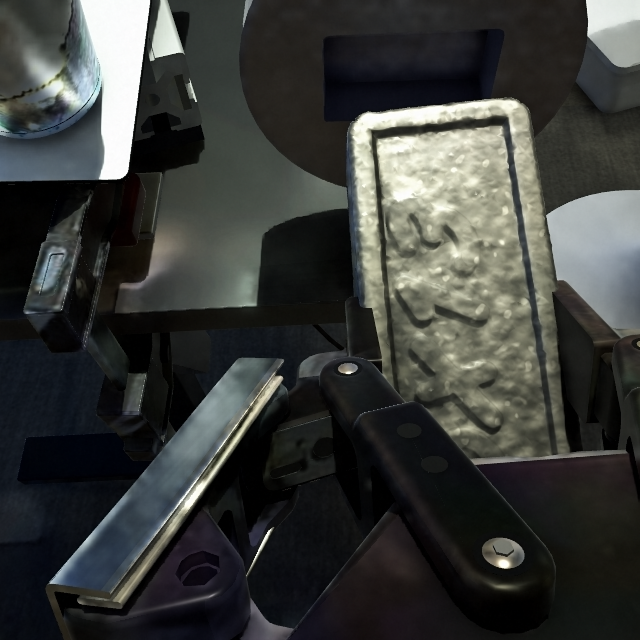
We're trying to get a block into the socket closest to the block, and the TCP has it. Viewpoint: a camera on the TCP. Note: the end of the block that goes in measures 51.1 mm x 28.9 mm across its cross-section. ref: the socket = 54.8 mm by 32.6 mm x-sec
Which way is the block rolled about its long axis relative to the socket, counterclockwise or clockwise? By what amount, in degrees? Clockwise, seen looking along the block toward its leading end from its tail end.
1° counterclockwise
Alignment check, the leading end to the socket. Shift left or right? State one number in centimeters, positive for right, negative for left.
-0.49
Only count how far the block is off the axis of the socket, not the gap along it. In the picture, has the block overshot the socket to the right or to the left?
It has overshot to the right.
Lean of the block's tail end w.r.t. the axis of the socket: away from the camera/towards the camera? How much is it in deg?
19° away
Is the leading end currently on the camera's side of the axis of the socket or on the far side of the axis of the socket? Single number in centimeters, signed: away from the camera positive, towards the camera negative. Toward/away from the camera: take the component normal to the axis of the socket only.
-0.06
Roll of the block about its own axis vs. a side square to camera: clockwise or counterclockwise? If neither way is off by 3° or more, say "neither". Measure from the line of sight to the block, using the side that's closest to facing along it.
clockwise
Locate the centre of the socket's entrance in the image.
(408, 78)
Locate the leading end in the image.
(429, 126)
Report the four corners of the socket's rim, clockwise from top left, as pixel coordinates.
(319, 35), (506, 28), (485, 117), (324, 121)
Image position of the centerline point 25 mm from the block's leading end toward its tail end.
(439, 205)
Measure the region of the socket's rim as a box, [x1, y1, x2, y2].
[319, 28, 506, 121]
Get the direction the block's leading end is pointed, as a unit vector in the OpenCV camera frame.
[-0.07, -0.98, 0.20]
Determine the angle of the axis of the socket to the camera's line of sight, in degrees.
38
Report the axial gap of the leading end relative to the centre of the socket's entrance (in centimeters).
2.35
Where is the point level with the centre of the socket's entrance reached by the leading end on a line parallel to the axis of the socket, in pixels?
(423, 74)
